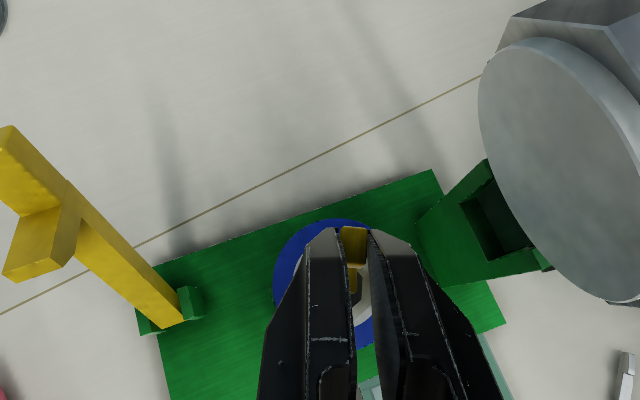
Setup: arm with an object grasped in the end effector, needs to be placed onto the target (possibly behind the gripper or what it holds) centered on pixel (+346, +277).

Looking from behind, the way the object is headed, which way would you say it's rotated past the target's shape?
Clockwise.
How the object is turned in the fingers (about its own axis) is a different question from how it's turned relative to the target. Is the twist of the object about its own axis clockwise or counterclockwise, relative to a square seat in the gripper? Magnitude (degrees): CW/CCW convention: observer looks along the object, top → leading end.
Clockwise, 6.9°
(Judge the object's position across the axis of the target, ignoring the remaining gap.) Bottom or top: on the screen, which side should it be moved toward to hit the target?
bottom
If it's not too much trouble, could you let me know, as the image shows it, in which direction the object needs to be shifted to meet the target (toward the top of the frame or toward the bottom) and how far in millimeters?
Toward the bottom of the frame, 5.6 mm
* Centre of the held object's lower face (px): [351, 249]
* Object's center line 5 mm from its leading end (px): [352, 246]
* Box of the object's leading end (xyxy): [336, 230, 365, 269]
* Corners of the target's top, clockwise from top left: [336, 263], [357, 263], [357, 293], [336, 292]
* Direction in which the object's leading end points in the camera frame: [0.01, 0.30, 0.95]
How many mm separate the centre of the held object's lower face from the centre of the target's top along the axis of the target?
Hard to tell from nearly end-on: about 24 to 39 mm. A look from the side would help.
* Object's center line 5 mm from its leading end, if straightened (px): [352, 247]
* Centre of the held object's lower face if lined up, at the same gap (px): [353, 268]
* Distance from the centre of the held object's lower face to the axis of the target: 5.6 mm
